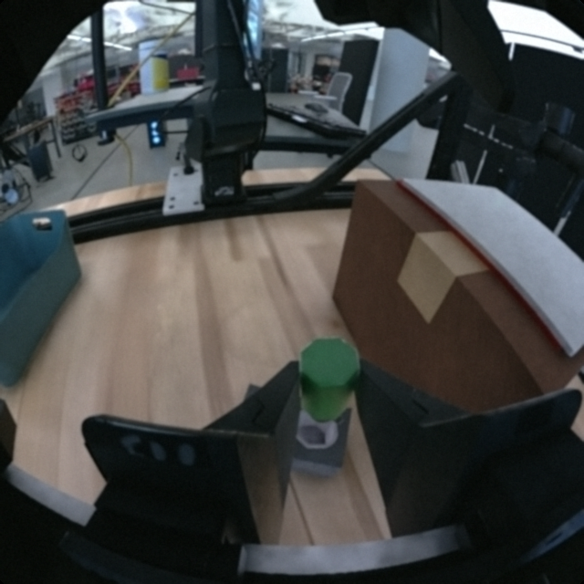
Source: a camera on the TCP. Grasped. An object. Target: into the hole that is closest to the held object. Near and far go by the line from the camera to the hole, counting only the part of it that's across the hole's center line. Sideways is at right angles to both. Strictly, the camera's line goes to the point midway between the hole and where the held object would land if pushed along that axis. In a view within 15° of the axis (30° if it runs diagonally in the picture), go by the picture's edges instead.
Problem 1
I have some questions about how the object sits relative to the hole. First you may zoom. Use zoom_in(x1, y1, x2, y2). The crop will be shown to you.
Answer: zoom_in(230, 340, 380, 490)
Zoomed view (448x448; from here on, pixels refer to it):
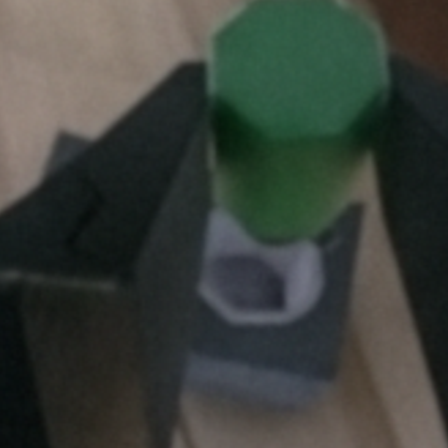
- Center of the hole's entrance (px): (257, 261)
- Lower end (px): (278, 210)
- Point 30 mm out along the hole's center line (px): (282, 205)
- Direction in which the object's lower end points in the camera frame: [0.04, 0.71, 0.70]
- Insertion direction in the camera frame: [-0.07, 0.71, 0.70]
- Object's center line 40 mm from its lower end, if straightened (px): (330, 89)
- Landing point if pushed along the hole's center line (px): (252, 268)
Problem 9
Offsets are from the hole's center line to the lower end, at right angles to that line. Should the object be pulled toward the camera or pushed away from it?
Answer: pushed
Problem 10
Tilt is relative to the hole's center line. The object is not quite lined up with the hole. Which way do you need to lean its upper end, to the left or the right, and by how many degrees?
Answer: To the right, 6°
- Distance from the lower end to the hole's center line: 1.7 mm
